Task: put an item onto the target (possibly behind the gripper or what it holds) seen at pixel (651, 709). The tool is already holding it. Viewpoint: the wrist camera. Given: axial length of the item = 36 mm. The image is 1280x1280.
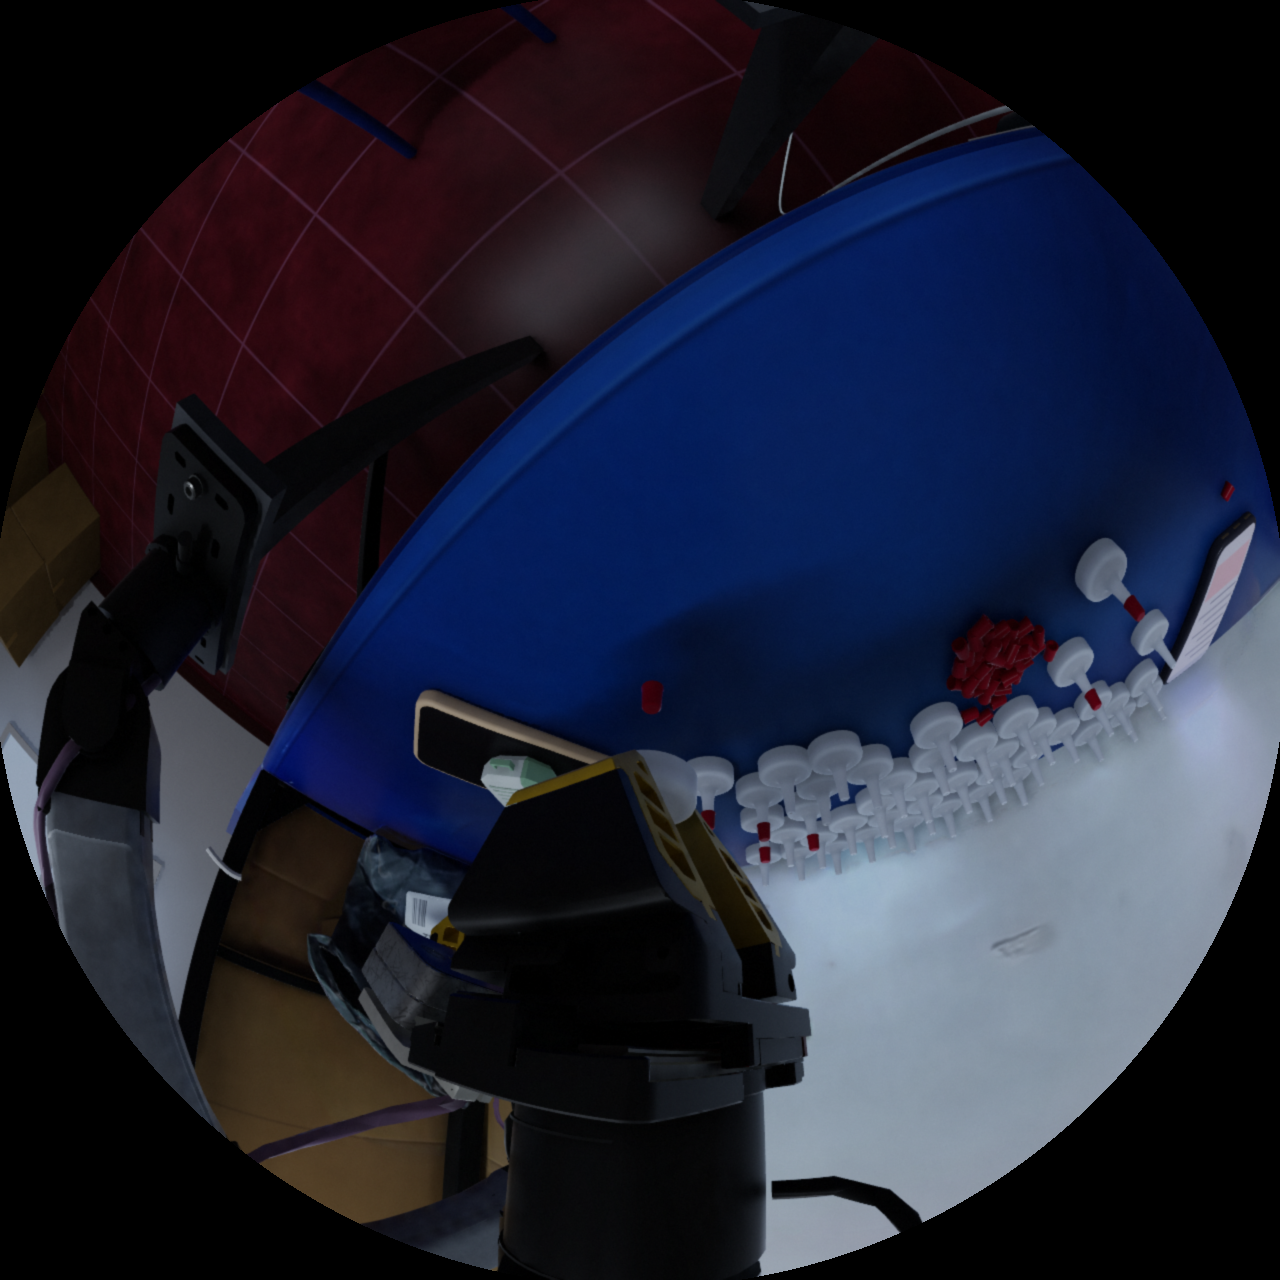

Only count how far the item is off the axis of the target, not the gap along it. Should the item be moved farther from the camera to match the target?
No
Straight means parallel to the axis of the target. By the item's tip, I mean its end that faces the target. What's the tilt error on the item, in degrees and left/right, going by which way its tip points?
3° right
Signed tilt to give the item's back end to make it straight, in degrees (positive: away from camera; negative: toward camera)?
+5°
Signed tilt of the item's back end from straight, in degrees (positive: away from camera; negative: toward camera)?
-5°
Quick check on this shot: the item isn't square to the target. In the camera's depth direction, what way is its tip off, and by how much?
Away from the camera, 5°
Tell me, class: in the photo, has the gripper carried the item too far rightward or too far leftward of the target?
It has carried it too far rightward.
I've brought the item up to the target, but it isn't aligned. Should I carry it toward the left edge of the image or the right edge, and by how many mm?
The left edge, 1 mm
